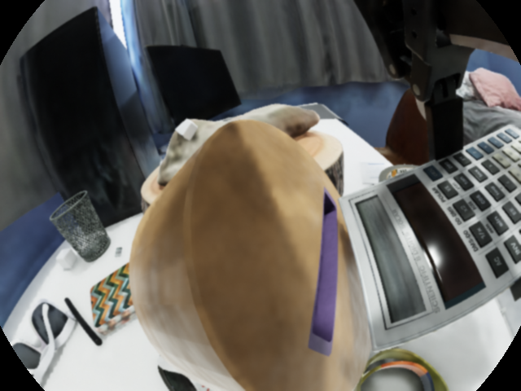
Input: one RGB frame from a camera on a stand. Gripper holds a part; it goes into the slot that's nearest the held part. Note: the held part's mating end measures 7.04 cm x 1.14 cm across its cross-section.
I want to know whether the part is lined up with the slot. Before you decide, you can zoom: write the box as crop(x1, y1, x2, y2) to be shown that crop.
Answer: crop(221, 91, 521, 391)
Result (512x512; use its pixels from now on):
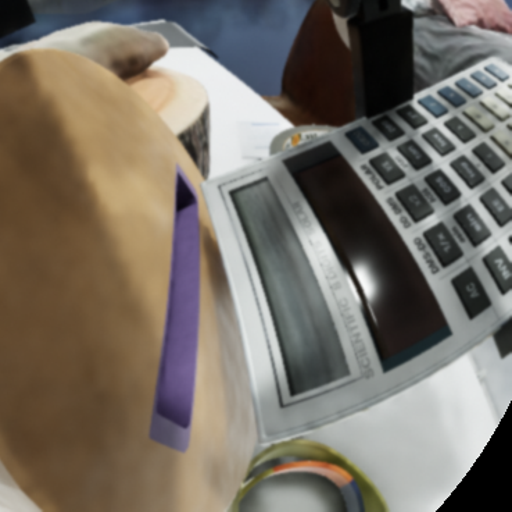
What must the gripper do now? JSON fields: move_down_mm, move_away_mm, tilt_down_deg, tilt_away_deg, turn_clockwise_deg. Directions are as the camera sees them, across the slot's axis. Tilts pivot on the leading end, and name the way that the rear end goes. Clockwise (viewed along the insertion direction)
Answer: {"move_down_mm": -9.0, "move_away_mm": -3.8, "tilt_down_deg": -2, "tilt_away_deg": -14, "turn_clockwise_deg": 10}
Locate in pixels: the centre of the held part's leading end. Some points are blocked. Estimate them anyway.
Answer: (231, 295)
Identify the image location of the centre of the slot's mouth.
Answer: (186, 271)
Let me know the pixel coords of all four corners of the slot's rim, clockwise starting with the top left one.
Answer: (176, 170), (197, 199), (188, 432), (154, 411)
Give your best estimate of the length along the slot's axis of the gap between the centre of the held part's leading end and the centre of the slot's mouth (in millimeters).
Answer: 7.6
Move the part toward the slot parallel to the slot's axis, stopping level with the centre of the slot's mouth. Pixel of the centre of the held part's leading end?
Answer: (202, 305)
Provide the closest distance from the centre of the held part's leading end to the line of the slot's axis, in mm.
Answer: 9.8
